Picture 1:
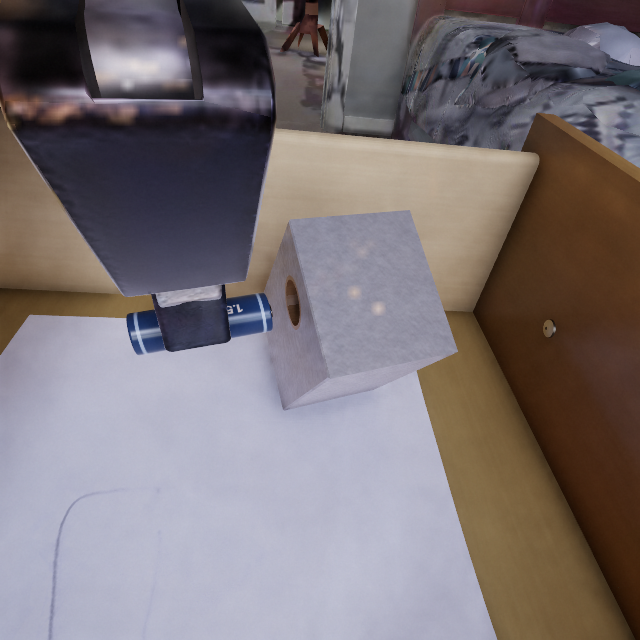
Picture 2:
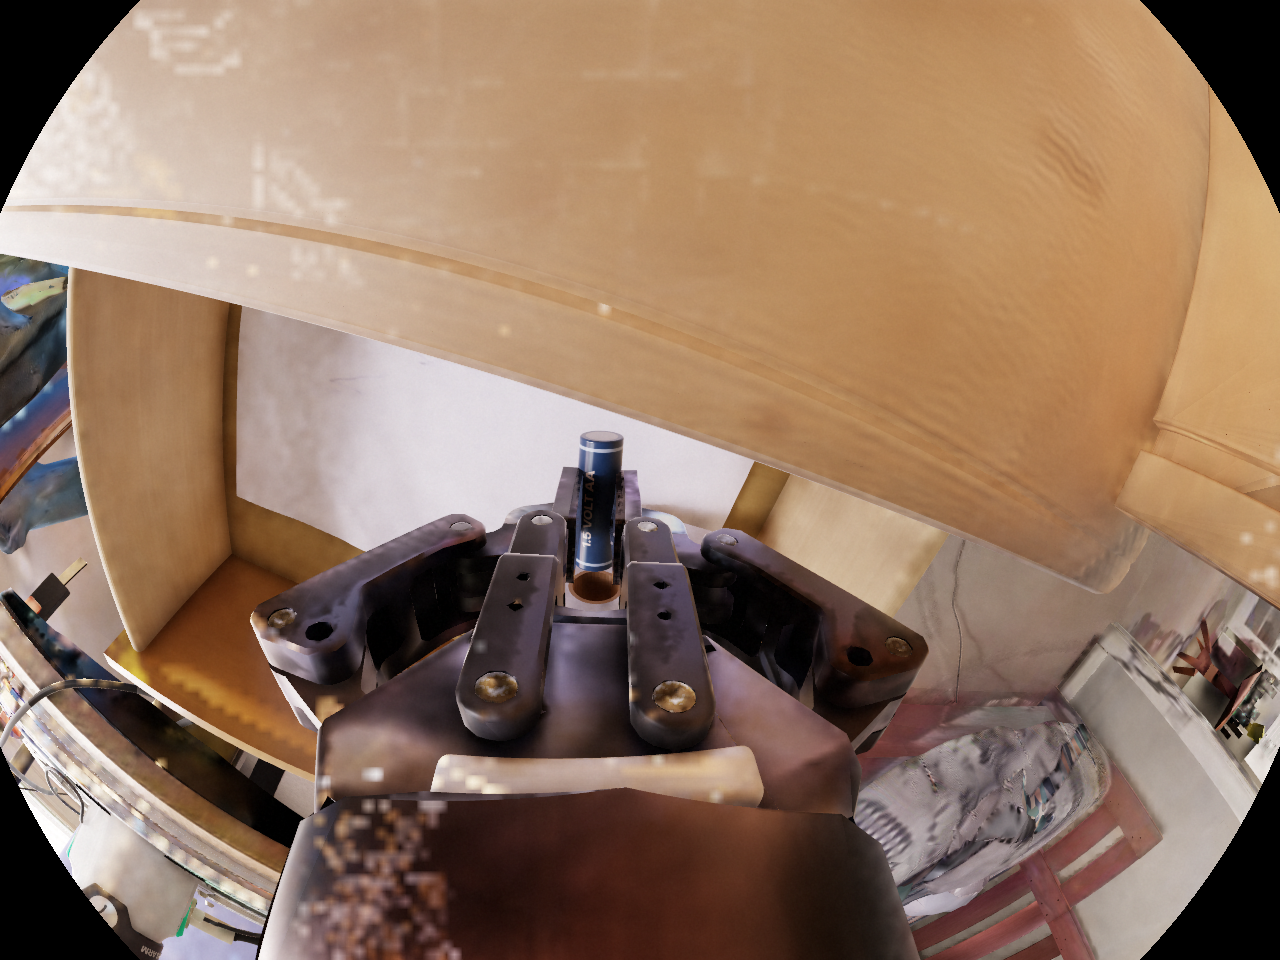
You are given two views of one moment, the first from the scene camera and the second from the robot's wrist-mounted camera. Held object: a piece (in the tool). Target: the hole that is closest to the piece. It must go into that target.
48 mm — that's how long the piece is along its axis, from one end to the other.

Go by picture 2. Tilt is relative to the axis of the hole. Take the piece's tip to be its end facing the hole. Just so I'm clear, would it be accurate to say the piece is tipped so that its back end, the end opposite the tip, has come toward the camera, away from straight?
No

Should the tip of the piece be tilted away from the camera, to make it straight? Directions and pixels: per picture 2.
Yes

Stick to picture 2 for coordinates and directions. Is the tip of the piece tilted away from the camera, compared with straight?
No

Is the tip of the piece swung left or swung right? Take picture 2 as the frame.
It's swung left.

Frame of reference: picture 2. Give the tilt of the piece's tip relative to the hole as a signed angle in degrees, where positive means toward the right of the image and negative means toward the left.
-2°

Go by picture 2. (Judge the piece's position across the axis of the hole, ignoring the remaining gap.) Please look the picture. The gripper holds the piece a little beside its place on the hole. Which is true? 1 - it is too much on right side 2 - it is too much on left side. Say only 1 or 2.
2

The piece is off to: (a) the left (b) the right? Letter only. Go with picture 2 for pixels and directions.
a

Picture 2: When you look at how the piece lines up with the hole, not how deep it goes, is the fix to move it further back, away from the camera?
No

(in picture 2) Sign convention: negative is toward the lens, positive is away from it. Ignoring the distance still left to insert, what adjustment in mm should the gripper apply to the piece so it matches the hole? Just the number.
-1.9
